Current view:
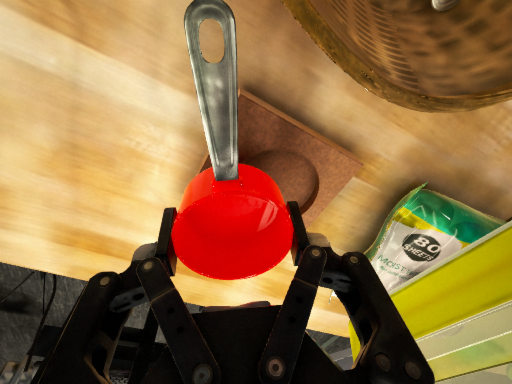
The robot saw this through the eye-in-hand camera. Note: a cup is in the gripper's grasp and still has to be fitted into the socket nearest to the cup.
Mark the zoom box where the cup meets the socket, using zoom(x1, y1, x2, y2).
zoom(90, 50, 400, 360)
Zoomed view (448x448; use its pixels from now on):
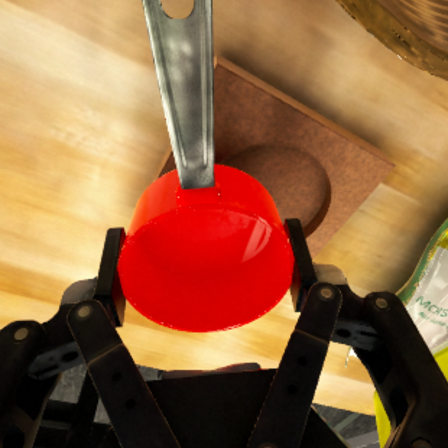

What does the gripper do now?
Shift the cup 32.4 mm to the right and 7.3 mm away from the viewer. Then guide it straight in.
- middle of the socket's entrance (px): [266, 203]
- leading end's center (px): [206, 225]
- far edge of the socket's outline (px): [270, 253]
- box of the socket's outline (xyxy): [200, 142, 331, 253]
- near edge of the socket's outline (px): [261, 143]
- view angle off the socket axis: 35.0°
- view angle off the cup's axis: 37.3°
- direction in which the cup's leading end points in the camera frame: [-0.09, -0.56, 0.82]
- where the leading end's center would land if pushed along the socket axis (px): [206, 200]
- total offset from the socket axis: 33.2 mm
